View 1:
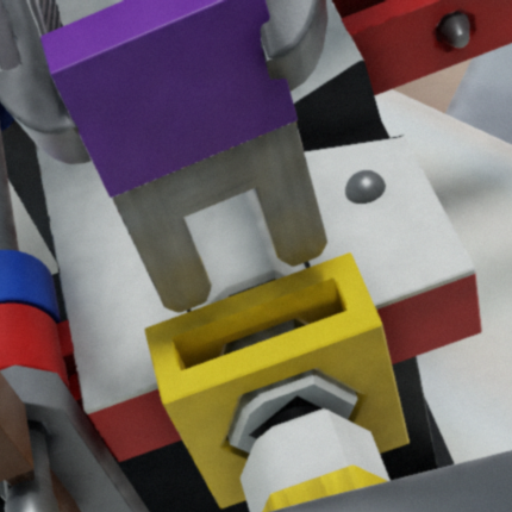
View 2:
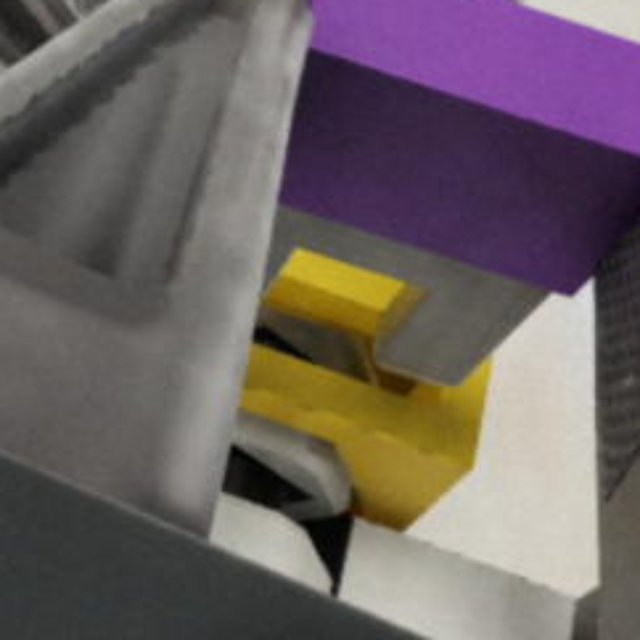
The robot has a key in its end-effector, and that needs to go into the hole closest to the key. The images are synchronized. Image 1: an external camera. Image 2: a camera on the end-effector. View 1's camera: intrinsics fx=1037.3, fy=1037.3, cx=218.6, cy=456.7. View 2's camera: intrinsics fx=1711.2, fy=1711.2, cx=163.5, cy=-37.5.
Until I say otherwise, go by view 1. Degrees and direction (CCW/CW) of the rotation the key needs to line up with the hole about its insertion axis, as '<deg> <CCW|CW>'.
2 CW
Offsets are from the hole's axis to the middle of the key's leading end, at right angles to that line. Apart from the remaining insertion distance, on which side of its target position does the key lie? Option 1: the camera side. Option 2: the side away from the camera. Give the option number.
2
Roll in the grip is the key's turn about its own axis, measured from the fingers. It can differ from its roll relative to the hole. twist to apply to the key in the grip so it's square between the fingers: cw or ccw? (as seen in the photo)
cw
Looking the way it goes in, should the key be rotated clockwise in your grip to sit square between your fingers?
Yes
